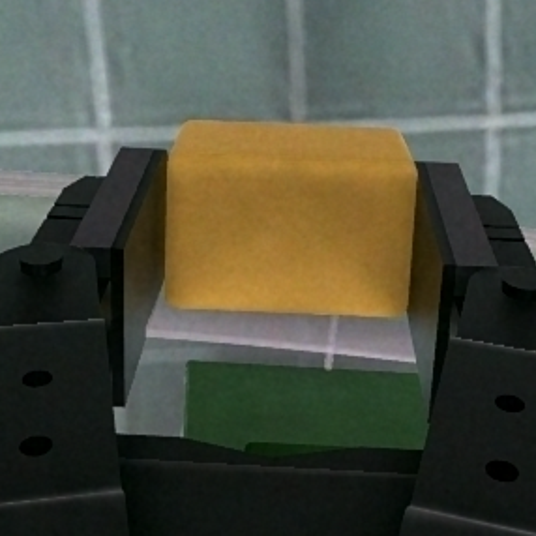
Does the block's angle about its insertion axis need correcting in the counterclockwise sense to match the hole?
Yes.
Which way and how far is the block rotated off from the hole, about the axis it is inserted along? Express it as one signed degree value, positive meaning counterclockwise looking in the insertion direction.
-4°
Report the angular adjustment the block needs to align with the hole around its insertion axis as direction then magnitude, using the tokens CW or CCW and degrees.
CCW 4
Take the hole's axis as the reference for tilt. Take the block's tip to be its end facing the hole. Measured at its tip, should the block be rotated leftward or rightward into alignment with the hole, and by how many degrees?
Leftward, 3°
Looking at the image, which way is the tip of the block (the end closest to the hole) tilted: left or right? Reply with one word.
right
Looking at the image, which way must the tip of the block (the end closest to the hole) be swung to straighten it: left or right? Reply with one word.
left
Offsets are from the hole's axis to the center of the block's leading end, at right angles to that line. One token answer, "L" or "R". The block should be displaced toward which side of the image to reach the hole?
R
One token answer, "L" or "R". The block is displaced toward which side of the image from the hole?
L
